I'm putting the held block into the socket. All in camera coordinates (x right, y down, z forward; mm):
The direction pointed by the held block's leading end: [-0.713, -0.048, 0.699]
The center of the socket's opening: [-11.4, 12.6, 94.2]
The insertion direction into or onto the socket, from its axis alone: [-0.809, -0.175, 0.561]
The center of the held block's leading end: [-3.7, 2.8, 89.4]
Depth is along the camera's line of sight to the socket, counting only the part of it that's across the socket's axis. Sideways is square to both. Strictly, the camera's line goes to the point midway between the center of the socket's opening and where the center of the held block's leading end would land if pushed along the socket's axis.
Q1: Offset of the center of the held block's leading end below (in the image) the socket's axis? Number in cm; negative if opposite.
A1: -1.10
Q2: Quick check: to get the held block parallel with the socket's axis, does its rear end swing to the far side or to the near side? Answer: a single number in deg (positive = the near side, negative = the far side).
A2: -11
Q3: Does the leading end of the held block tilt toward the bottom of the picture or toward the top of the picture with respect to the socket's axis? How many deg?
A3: 5° down
